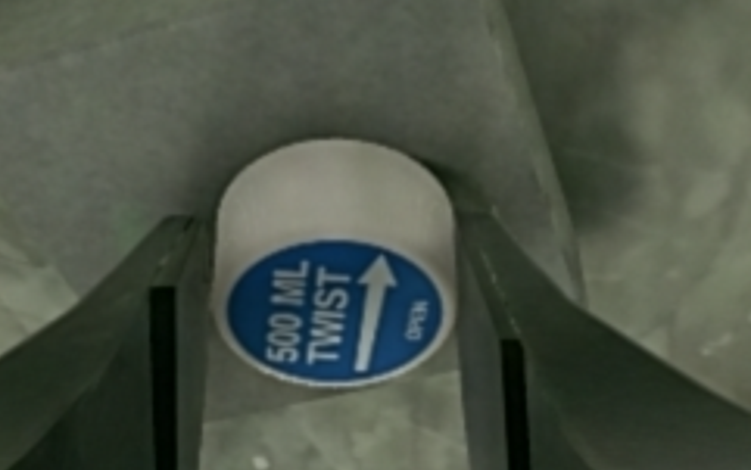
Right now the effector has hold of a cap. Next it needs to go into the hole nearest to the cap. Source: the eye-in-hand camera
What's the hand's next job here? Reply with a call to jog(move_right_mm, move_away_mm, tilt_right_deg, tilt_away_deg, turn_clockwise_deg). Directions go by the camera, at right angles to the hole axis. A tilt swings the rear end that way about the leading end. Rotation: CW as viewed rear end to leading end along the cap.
jog(6.2, 5.4, -1, 0, 0)
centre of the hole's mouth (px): (383, 241)
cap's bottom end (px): (336, 227)
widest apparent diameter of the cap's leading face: 234 px
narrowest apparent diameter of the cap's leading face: 165 px
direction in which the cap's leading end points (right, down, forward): [-0.02, -0.68, 0.74]
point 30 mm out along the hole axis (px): (386, 431)
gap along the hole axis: 2.6 mm
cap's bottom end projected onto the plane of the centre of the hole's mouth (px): (336, 212)
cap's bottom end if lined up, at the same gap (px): (383, 256)
